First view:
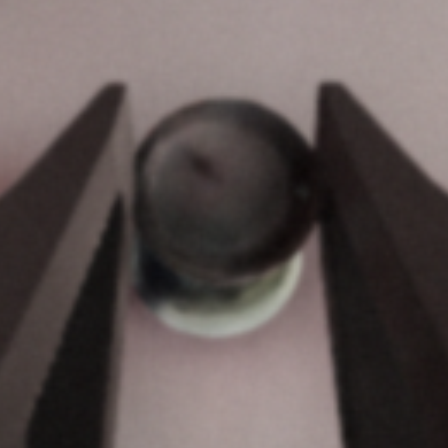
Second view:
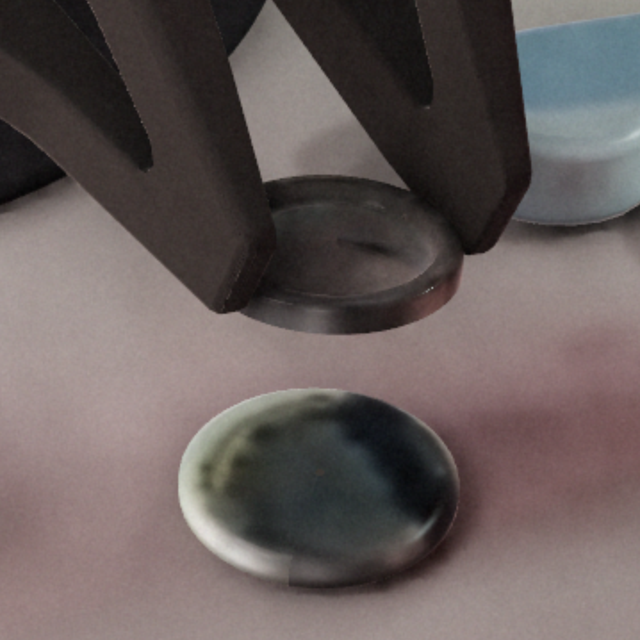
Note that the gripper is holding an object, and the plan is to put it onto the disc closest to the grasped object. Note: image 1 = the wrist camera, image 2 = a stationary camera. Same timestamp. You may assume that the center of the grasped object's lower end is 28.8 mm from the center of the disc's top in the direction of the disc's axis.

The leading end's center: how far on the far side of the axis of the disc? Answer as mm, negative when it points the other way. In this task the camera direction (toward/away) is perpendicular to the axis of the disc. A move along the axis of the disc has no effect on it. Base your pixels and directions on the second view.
0
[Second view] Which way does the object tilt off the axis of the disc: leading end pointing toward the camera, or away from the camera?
Toward
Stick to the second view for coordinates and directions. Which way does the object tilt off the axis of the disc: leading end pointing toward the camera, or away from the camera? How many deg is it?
8° toward
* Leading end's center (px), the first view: (225, 191)
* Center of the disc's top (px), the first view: (214, 250)
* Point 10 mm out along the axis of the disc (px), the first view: (217, 233)
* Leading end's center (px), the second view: (330, 264)
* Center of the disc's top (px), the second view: (319, 472)
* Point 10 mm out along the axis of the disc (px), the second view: (322, 401)
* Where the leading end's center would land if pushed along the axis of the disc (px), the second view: (320, 475)
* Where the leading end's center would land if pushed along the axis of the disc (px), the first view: (214, 247)
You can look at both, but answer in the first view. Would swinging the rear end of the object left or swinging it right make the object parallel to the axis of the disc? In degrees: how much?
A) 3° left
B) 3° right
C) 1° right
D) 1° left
B
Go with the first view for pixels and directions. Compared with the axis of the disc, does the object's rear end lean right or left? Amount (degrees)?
3° left
